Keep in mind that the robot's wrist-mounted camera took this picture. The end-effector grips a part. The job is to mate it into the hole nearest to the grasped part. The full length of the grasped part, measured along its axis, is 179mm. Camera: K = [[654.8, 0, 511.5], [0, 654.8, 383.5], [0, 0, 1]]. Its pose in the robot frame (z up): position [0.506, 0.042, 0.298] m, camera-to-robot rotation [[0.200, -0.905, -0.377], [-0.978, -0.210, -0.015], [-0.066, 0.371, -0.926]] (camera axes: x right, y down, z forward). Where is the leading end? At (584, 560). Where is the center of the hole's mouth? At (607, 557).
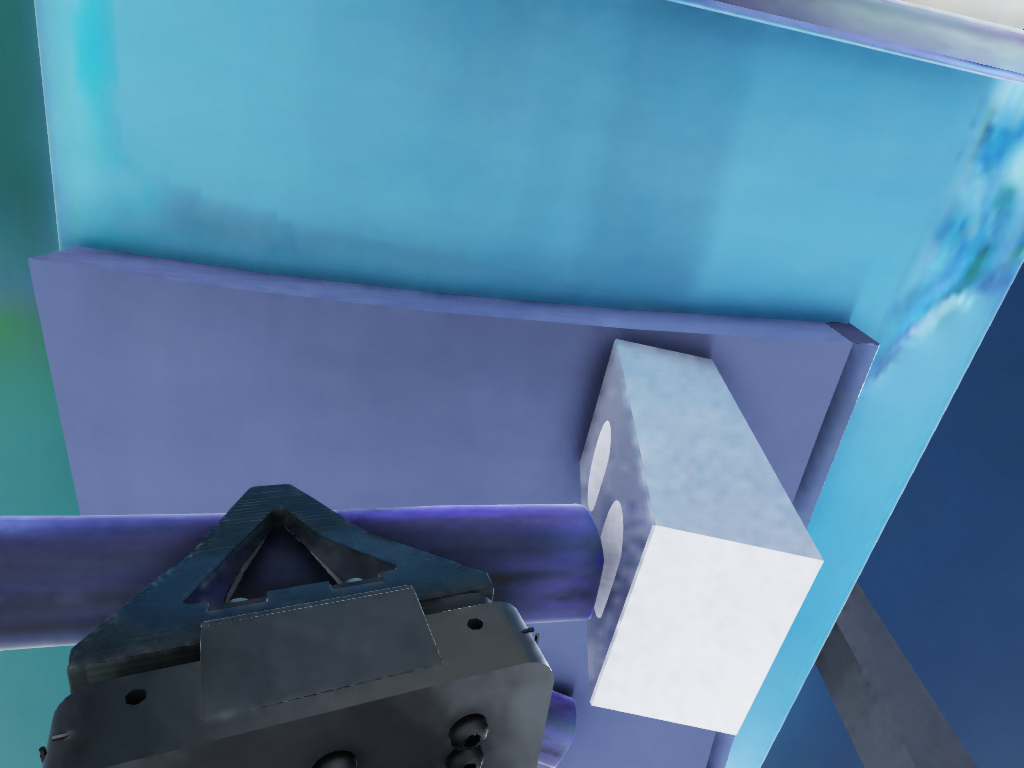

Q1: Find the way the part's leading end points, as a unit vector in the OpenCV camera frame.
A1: [0.97, 0.03, 0.24]
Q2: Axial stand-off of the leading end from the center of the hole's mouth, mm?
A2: 6 mm
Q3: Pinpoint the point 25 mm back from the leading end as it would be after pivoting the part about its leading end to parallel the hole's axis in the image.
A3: (504, 543)
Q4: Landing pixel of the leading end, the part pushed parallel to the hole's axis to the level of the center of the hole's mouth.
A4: (604, 564)
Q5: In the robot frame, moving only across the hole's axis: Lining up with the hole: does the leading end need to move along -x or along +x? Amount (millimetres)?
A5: +x, 3 mm
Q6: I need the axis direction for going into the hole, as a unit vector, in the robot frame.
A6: [0.00, -1.00, 0.00]
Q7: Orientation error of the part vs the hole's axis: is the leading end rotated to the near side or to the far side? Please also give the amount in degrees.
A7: far side, 11°
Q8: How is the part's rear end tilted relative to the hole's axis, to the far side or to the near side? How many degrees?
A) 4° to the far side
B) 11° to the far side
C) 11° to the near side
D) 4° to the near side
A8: C
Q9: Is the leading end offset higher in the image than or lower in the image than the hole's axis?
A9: lower
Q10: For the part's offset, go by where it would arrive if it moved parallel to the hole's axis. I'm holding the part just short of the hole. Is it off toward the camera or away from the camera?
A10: It's off away from the camera.
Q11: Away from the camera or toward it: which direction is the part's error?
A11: Away from the camera.
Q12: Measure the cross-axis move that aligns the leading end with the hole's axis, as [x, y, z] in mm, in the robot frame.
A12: [3.0, 0.0, 0.5]
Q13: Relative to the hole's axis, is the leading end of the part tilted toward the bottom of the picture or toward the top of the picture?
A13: up
